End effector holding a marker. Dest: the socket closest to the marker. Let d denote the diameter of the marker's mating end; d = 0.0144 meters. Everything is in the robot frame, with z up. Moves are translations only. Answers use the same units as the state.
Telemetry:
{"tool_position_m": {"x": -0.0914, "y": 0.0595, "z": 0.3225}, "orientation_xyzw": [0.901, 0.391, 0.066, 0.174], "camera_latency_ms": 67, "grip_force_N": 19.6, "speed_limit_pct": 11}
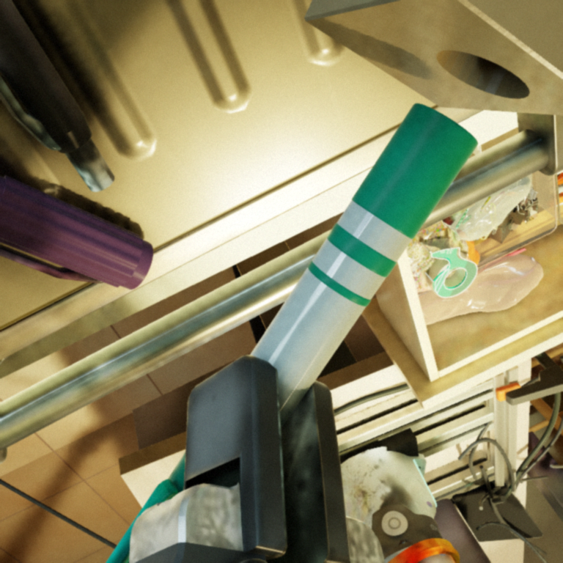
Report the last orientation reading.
[0.901, 0.391, 0.066, 0.174]
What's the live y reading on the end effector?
0.0595
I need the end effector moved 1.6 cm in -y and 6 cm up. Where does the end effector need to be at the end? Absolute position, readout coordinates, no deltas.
{"x": -0.0914, "y": 0.0435, "z": 0.3825}
